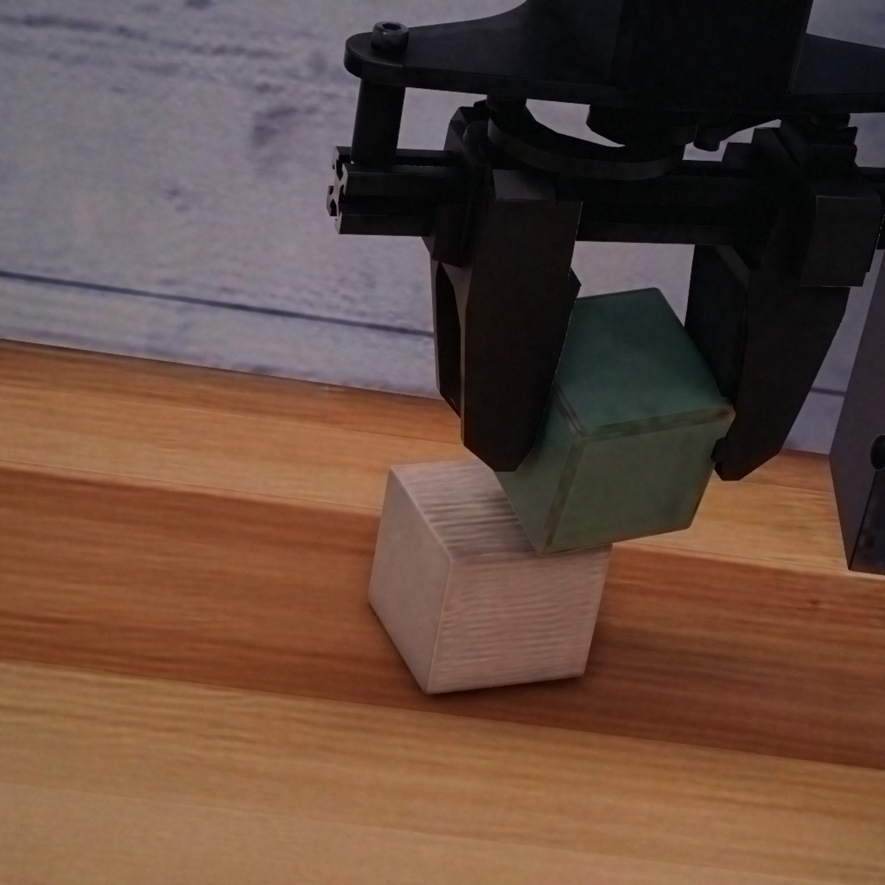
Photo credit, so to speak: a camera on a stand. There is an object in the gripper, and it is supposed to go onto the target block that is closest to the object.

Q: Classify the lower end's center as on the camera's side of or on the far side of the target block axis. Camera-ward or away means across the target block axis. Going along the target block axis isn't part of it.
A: camera's side
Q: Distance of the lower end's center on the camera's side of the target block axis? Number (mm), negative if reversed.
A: +3.7
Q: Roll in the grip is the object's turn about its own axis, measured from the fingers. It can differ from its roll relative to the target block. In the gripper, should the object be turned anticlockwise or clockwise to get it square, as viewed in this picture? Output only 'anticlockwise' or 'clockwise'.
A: clockwise
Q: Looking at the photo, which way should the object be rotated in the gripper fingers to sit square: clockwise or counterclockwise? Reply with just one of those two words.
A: clockwise
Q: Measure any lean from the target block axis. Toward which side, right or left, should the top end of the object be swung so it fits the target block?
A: left
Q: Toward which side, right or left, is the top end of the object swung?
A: right
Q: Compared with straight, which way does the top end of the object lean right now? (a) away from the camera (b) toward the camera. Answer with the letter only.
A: b
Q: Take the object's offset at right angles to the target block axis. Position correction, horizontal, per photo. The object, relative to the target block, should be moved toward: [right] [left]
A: Left
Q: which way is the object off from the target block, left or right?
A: right
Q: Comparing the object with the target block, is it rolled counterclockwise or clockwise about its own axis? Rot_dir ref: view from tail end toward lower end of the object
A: counterclockwise
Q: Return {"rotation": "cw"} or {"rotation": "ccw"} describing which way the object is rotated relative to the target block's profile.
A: {"rotation": "ccw"}
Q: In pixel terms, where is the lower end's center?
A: (578, 480)
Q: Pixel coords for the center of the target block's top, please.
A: (500, 501)
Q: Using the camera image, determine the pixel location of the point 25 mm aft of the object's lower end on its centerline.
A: (616, 374)
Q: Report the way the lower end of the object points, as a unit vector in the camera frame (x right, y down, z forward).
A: [-0.20, 0.68, 0.70]
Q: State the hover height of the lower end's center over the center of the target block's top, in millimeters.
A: 9.4 mm
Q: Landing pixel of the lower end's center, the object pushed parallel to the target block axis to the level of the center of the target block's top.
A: (568, 527)
